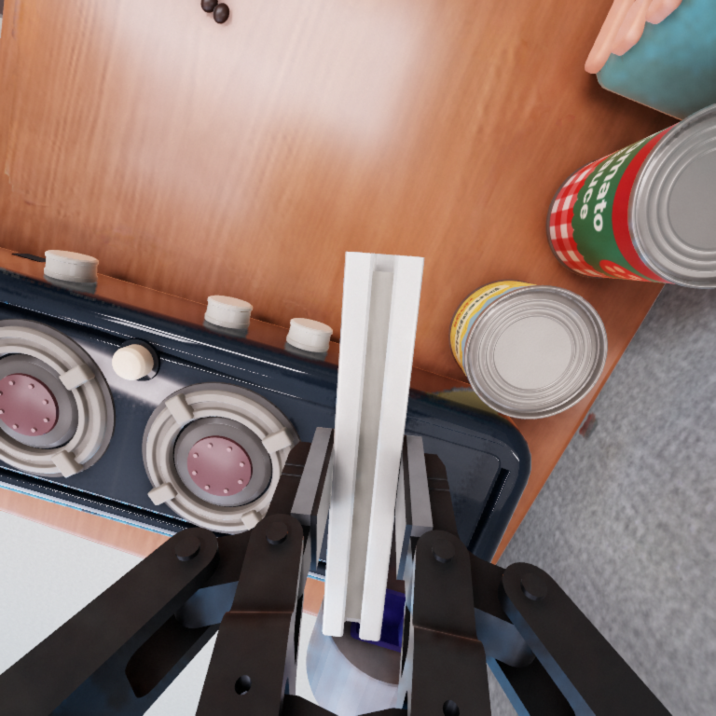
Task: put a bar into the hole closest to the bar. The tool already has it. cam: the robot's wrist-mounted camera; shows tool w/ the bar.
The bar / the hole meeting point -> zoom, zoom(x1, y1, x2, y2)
zoom(230, 386, 560, 716)
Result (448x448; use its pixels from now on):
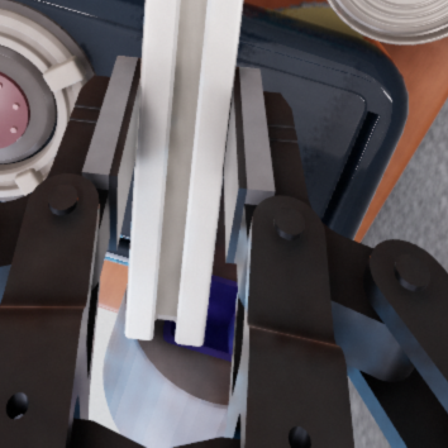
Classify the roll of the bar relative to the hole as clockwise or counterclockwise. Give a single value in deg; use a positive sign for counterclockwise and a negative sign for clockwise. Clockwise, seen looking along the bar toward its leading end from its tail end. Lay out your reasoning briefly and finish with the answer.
Across its leading end, its midline runs from [129, 301] to [204, 310]
Matched to the hole, that would run from [129, 300] to [204, 311]
So it's rolled about 1° counterclockwise
Answer: 1
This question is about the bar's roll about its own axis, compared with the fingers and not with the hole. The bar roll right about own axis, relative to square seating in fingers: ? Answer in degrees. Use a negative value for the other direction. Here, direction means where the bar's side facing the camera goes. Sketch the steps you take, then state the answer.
Across its leading end, its midline runs from [129, 301] to [204, 310]
Square in the fingers, that would run from [129, 301] to [204, 310]
So it's rolled about 0°
Answer: 0
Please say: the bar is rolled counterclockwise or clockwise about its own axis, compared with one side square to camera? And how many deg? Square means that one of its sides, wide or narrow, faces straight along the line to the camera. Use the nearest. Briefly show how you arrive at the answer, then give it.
Across its leading end, its midline runs from [129, 301] to [204, 310]
Square to the camera, that would run from [129, 301] to [204, 310]
So it's rolled about 0°
Answer: 0°
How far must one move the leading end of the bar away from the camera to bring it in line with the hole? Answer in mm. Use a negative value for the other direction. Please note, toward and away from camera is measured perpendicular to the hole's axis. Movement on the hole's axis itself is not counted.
10.1
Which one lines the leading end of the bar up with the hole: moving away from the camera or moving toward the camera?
Away
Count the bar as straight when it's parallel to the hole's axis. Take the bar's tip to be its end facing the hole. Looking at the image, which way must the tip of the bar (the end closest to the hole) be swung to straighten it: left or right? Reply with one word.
left
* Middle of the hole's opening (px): [209, 311]
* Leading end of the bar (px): [166, 305]
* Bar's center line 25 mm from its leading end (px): [173, 233]
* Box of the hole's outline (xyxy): [170, 269, 247, 359]
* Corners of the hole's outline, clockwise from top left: [176, 269], [244, 289], [247, 359], [170, 335]
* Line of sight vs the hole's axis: 44°
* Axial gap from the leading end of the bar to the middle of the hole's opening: 4.8 mm
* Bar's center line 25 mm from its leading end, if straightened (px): [191, 236]
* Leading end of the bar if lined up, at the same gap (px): [214, 299]
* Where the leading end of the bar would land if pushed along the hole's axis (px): [162, 318]
